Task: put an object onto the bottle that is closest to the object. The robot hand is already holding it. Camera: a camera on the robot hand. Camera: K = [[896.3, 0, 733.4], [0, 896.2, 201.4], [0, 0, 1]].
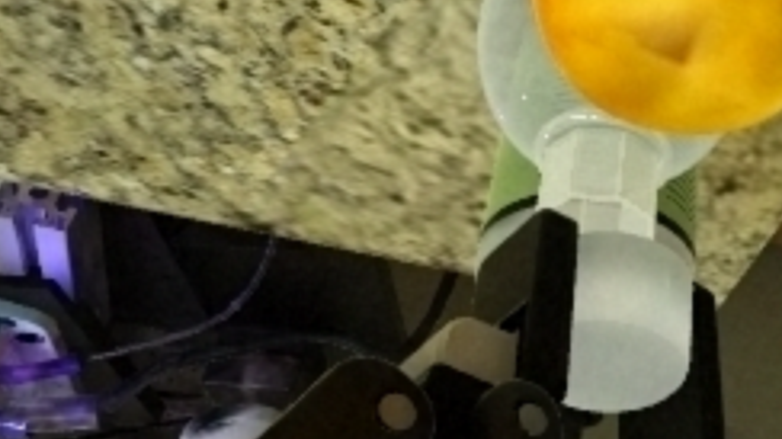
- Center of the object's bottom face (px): [612, 282]
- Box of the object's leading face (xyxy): [531, 230, 692, 328]
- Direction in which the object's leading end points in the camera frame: [-0.02, -0.74, 0.68]
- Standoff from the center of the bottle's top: 12.6 mm
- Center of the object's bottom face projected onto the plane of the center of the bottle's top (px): [617, 226]
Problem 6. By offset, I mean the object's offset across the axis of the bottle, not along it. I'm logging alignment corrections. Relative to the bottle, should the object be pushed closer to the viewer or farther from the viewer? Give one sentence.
It should be pushed farther from the viewer.
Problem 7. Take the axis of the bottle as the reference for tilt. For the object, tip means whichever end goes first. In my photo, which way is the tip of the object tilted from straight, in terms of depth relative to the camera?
Away from the camera
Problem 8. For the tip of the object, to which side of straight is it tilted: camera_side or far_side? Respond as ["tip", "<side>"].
["tip", "far_side"]
